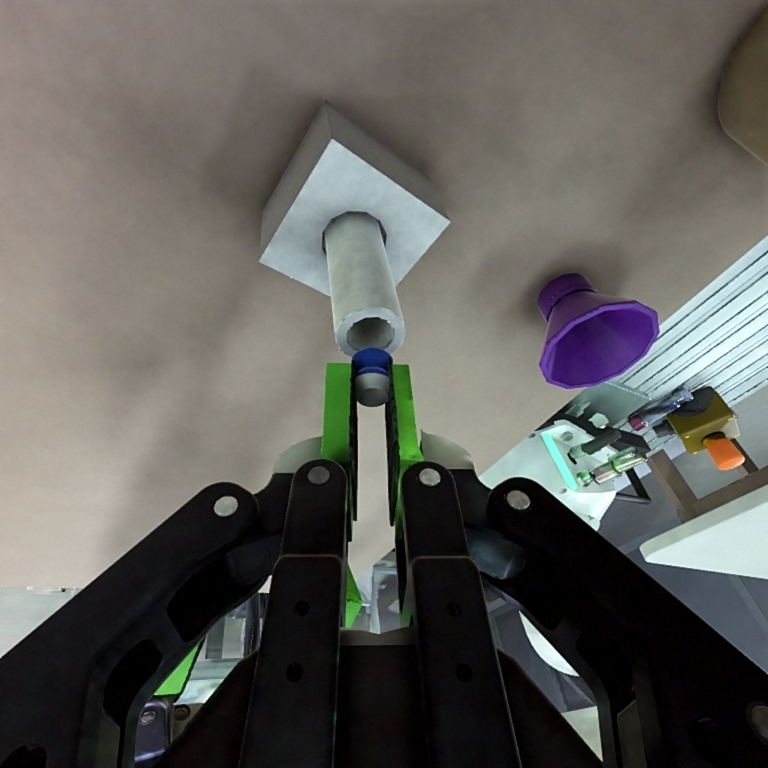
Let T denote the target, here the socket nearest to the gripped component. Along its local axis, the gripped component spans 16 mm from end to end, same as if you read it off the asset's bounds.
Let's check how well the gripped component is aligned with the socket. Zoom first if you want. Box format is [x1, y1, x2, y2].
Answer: [300, 300, 420, 420]
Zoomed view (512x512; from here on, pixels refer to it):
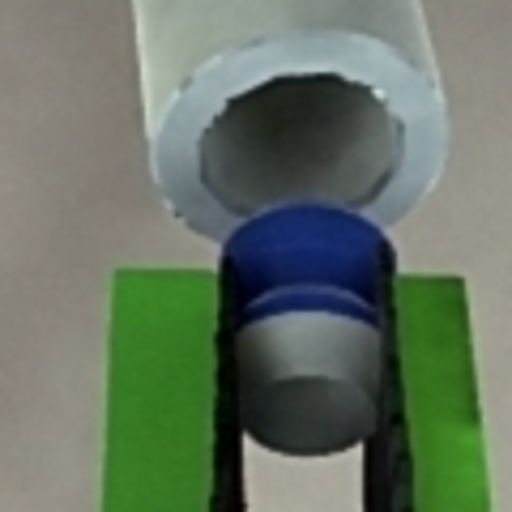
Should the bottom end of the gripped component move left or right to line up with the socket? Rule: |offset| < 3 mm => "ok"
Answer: ok
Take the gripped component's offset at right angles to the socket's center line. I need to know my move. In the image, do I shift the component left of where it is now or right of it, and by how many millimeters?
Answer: Right of it, 1 mm
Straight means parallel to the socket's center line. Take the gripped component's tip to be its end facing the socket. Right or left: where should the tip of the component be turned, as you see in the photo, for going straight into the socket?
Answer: left
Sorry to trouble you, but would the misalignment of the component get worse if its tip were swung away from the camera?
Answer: No
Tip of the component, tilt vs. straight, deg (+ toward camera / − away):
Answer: 3°
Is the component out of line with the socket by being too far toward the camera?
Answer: No
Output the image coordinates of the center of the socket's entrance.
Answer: [302, 152]
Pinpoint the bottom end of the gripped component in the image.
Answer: [308, 241]
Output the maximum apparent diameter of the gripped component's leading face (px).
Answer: 159
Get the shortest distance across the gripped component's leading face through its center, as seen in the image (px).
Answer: 105
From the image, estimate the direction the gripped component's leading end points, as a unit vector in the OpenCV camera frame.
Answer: [-0.02, -0.79, 0.62]
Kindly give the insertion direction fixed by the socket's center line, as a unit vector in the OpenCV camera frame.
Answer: [-0.14, -0.74, 0.65]
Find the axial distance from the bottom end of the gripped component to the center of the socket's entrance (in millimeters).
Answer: 4
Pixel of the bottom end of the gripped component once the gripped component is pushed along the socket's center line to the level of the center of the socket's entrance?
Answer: [301, 204]
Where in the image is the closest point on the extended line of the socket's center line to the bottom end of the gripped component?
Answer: [309, 190]
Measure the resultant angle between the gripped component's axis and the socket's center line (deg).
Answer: 8
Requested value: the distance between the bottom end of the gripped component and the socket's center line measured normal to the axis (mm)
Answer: 5
